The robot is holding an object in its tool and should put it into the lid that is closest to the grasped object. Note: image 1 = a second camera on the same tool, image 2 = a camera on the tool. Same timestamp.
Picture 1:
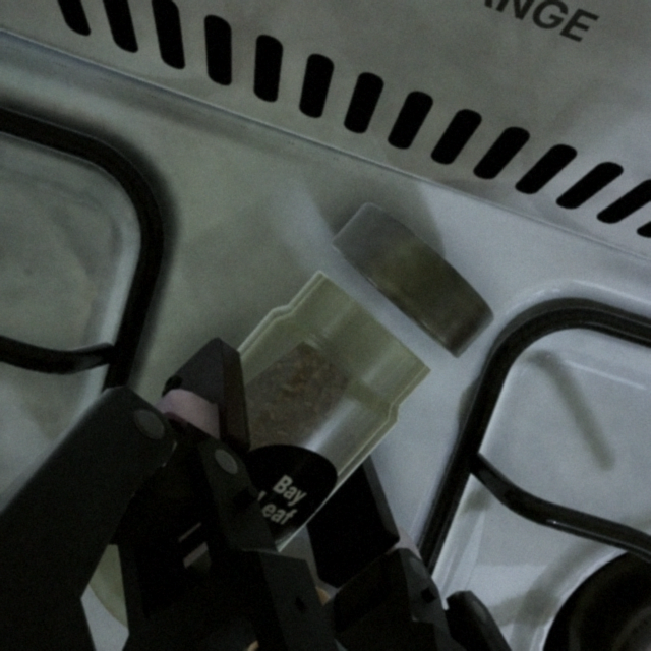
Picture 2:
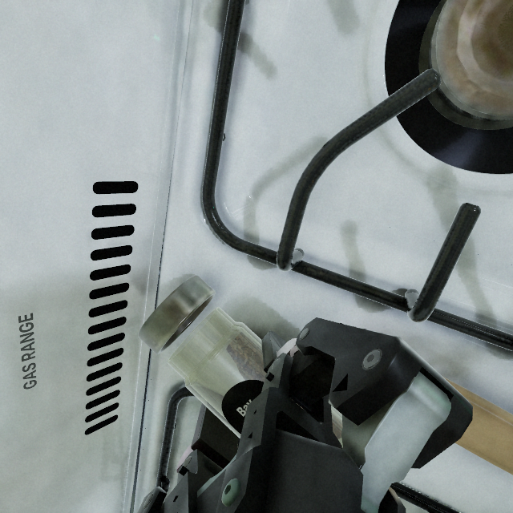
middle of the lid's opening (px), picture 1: [392, 301]
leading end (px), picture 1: [375, 319]
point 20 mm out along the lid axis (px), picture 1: [339, 358]
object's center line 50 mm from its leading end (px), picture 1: [246, 464]
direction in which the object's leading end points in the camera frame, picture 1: [0.66, -0.75, -0.08]
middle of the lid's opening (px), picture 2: [187, 322]
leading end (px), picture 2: [193, 333]
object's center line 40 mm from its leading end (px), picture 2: [251, 387]
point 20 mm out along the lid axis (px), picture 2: [216, 348]
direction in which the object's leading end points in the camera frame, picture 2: [-0.75, -0.66, 0.09]
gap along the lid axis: 6.2 mm
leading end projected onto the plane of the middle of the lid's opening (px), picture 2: [184, 325]
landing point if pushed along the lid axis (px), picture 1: [392, 301]
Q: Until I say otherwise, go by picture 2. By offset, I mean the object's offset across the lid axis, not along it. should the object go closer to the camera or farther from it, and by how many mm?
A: farther from the camera, 1.6 mm
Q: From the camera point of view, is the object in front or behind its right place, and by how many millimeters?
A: In front, 1.6 mm
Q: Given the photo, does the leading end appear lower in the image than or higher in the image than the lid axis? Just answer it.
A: lower
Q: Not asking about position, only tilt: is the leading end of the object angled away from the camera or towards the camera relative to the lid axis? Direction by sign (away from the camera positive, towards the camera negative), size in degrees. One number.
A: 1
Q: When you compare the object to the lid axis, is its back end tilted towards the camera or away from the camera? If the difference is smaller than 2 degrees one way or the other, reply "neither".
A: neither
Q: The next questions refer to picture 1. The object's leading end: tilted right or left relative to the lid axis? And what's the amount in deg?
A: left, 1 degree
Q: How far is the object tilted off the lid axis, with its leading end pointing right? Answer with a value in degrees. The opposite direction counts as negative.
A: -1
